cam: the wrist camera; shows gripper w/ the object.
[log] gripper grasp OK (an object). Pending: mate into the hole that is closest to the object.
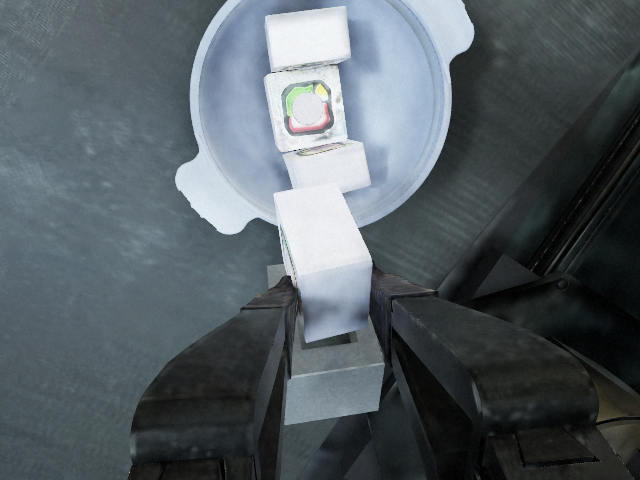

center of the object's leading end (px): [322, 293]
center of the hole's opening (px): [322, 307]
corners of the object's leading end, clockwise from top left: [283, 261], [336, 250], [367, 329], [306, 345]
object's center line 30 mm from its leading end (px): [319, 238]
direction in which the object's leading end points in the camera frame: [0.04, 0.68, 0.73]
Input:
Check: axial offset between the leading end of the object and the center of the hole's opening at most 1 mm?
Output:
no
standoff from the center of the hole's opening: 32.6 mm
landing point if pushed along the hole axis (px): [324, 343]
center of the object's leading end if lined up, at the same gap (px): [321, 257]
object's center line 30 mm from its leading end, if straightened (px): [321, 234]
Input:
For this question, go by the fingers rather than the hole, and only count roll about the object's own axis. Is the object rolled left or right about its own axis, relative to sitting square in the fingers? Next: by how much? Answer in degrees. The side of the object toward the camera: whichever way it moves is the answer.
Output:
right, 11 degrees
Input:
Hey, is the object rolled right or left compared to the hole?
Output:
right
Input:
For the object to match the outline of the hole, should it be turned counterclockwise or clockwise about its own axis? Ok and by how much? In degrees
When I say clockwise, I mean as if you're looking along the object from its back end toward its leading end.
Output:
clockwise, 6 degrees
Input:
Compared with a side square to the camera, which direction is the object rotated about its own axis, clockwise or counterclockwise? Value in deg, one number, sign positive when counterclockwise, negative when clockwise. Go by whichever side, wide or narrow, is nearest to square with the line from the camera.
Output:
13
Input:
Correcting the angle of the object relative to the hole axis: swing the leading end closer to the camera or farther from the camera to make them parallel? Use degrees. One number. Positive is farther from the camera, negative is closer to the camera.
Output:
-3
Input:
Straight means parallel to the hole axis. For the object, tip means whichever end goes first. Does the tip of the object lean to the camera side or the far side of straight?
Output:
It leans to the far side, by 3°.
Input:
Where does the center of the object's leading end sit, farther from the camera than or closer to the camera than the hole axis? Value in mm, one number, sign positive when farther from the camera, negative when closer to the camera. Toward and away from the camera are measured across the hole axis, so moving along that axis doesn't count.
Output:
-18.9
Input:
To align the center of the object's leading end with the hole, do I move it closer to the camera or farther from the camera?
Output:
farther
